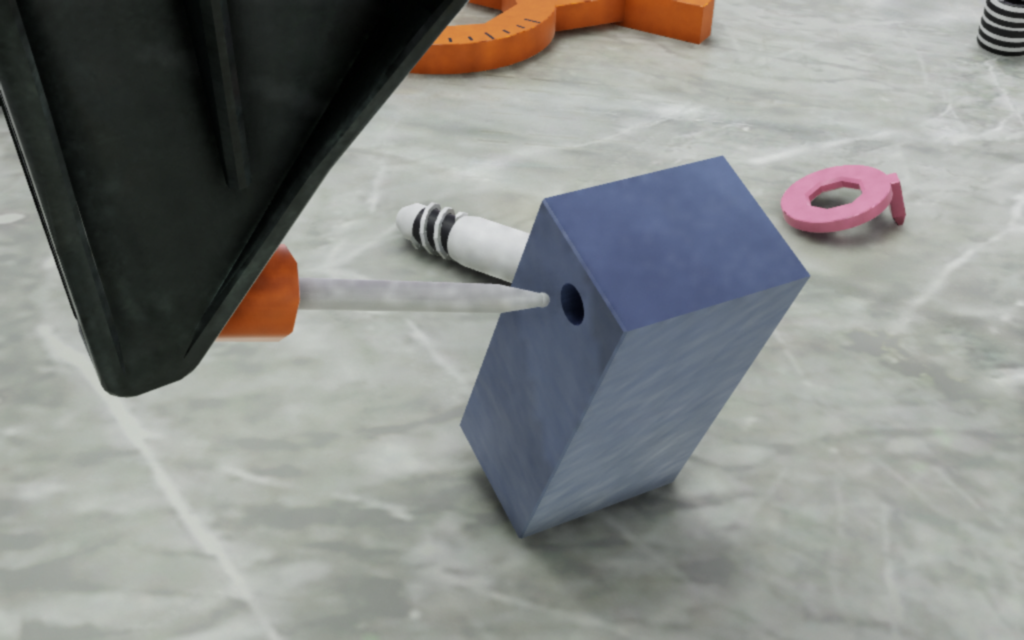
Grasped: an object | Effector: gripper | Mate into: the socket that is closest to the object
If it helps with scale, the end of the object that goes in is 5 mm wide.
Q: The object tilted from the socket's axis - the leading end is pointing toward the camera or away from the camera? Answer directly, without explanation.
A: Away
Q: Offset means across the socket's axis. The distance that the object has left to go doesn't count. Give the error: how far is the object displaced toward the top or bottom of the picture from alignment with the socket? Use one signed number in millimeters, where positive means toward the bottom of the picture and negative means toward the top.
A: -1.8 mm
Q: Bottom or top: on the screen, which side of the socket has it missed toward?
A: top
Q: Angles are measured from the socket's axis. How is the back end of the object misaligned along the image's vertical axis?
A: Tilted up
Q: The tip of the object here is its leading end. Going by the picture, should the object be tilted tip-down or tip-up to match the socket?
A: tip-up
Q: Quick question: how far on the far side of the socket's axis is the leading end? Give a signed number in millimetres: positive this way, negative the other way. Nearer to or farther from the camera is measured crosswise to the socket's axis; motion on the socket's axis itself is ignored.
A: 0.2
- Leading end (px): (548,300)
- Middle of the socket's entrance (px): (572,304)
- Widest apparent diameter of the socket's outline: 44 px
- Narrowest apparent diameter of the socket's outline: 21 px
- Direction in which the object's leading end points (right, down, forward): [0.86, 0.01, 0.51]
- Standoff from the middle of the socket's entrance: 4.1 mm
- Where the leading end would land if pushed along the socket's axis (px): (568,294)
